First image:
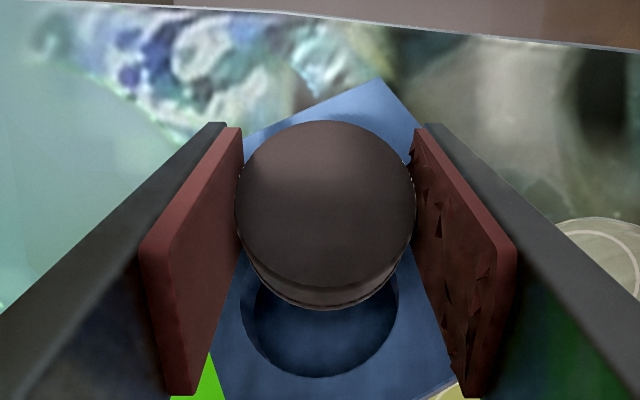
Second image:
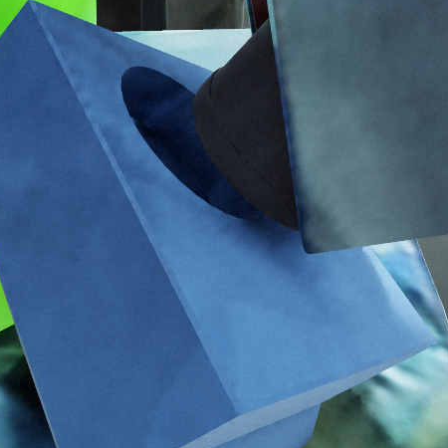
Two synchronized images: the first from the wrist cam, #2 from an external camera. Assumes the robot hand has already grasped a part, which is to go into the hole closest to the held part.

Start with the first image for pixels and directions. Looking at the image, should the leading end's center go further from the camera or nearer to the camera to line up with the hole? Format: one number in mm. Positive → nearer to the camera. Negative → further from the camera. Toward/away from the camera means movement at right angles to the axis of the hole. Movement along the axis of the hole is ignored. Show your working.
The first image: leading end at (324, 231), hole at (318, 292)
The second image: leading end at (268, 152), hole at (195, 138)
Let g be the gap along the axis, d the offset away from the first image's camera, and s the offset to the right in the first image
s ≈ 5.0 mm
In the first image it looks 11.4 mm out along the axis: 0.33 g + 0.94 d - 0.08 s = 11.4
In the second image it looks 7.6 mm out along the axis: 0.93 g + 0.28 d - 0.23 s = 7.6
Solving: g = 6.3 mm, d = 10.3 mm
So: +10.3
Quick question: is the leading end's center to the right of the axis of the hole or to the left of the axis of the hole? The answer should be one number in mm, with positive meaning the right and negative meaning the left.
+5.0
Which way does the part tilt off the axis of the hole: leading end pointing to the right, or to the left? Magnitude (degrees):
left, 4°
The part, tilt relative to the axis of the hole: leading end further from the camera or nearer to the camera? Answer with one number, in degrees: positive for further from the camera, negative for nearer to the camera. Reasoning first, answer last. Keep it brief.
If it were straight, the part would be seen about 27° from end-on
It's seen about 18° from end-on
Its tail end leans 27 - 18 = 9° nearer to the camera, so its leading end points further from the camera
So: +9
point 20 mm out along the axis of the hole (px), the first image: (304, 256)
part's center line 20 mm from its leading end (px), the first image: (325, 195)
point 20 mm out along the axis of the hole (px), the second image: (283, 59)
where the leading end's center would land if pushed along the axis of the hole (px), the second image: (242, 174)
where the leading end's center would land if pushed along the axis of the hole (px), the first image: (327, 243)
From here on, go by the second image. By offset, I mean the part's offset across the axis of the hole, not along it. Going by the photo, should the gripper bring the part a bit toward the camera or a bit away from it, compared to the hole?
A bit toward the camera, 5.3 mm.
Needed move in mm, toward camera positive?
5.3 mm
